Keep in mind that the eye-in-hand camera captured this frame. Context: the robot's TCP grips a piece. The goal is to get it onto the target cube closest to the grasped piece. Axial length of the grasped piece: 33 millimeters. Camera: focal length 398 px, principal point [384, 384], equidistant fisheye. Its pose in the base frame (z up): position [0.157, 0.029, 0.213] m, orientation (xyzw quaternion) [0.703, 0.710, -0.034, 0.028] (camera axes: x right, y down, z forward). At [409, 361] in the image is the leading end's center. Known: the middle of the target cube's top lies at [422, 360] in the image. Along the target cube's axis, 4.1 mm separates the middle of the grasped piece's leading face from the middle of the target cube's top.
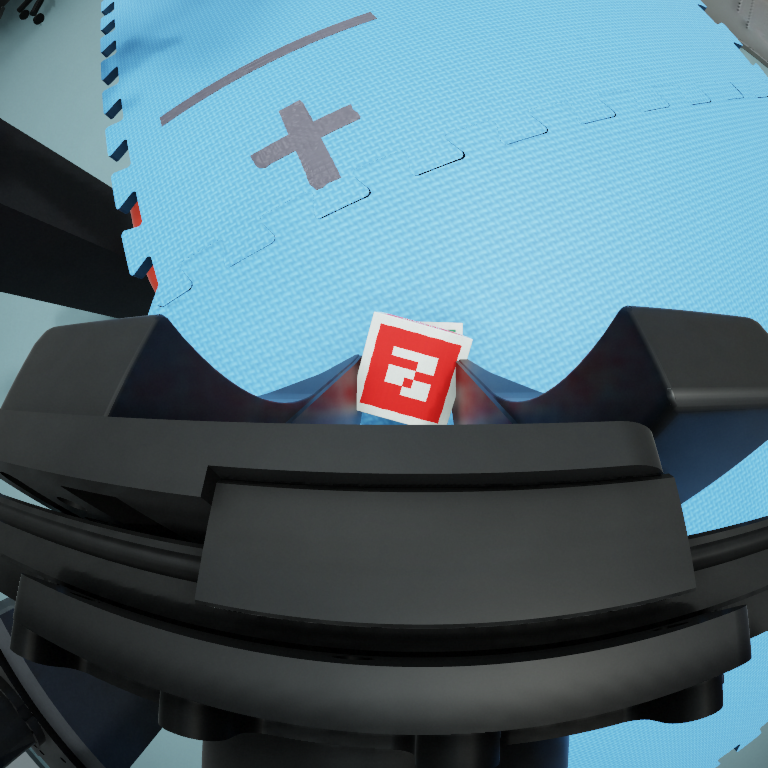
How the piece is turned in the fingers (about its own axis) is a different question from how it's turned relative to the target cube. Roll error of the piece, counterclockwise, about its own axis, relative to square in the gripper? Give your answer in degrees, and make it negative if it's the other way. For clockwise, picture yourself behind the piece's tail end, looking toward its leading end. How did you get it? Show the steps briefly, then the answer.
Across its leading end, its midline runs from [370, 350] to [448, 372]
Square in the fingers, that would run from [369, 362] to [450, 361]
So it's rolled about 16° clockwise
=> -16
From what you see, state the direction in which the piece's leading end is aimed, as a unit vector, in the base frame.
[-0.19, -0.03, -0.98]
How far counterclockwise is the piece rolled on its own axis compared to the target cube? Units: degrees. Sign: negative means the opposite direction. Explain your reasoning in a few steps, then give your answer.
Across its leading end, its midline runs from [370, 350] to [448, 372]
Matched to the target cube, that would run from [369, 360] to [450, 362]
So it's rolled about 14° clockwise
=> -14
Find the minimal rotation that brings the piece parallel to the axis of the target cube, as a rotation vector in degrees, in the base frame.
[2, -11, 0]
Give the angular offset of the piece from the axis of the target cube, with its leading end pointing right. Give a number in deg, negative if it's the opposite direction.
-1
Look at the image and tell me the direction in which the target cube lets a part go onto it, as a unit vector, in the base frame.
[0.00, 0.00, -1.00]
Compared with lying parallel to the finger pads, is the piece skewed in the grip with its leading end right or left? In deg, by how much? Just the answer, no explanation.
1° left
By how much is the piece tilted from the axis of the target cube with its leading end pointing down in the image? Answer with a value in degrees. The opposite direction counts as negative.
-11
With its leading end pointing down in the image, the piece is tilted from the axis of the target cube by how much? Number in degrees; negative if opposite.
-11
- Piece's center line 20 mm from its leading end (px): [409, 368]
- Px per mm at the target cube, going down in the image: 2.4
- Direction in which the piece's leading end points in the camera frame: [0.06, -0.18, 0.98]
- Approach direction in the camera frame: [0.09, 0.01, 1.00]
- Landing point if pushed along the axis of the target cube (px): [410, 362]
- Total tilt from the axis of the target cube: 11°
